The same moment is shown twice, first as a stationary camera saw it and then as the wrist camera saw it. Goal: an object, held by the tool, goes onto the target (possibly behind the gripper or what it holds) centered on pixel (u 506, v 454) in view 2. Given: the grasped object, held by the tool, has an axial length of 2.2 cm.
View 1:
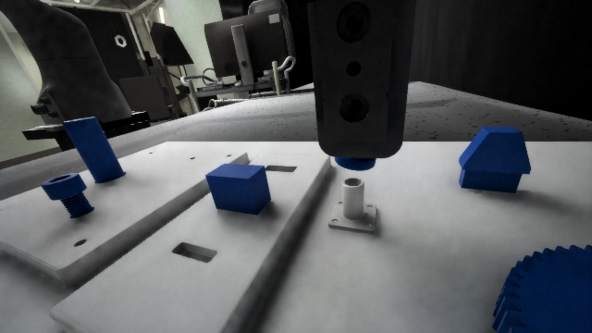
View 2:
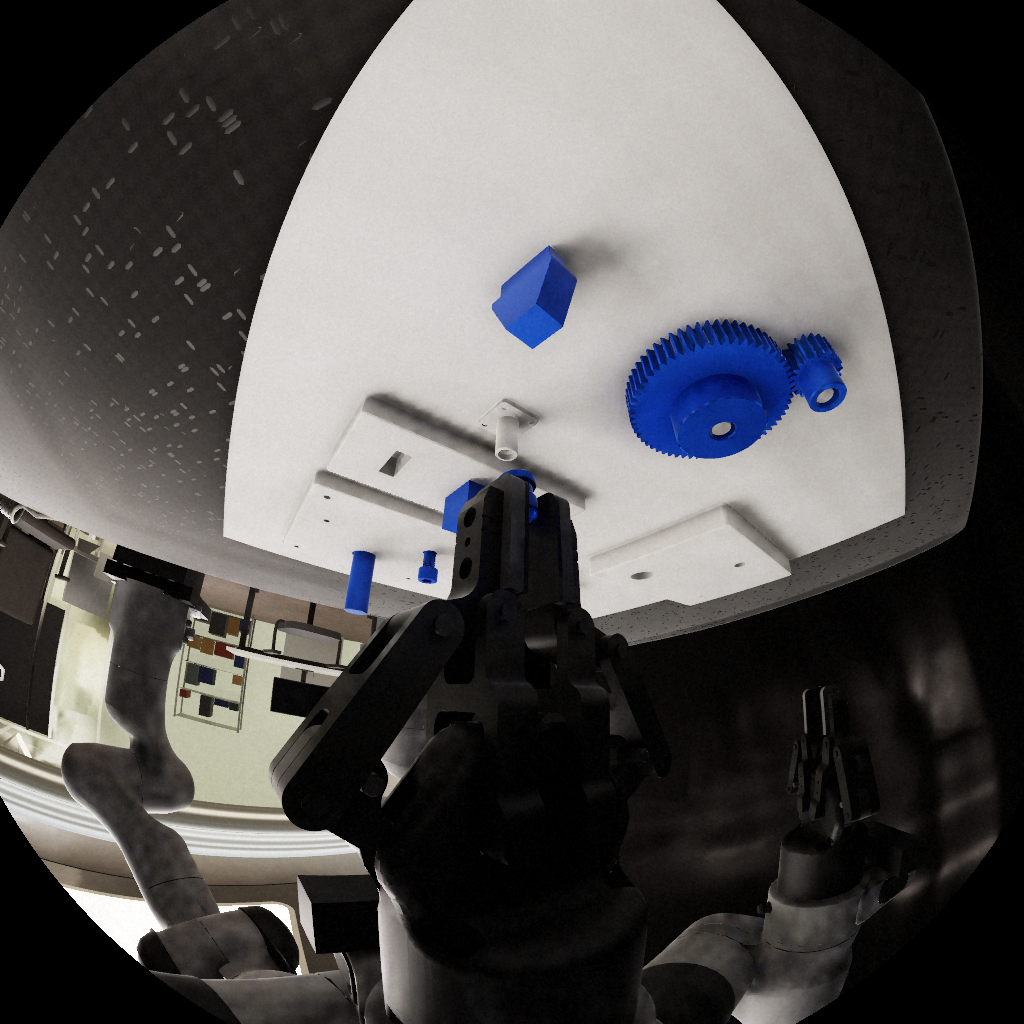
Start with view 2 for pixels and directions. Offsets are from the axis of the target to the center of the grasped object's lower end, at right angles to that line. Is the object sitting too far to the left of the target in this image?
No

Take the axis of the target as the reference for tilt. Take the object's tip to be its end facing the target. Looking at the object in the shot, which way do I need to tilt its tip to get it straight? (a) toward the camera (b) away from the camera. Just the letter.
a

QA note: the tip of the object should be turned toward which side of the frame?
Right

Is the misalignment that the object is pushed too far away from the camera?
Yes

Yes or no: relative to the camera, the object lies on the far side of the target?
Yes
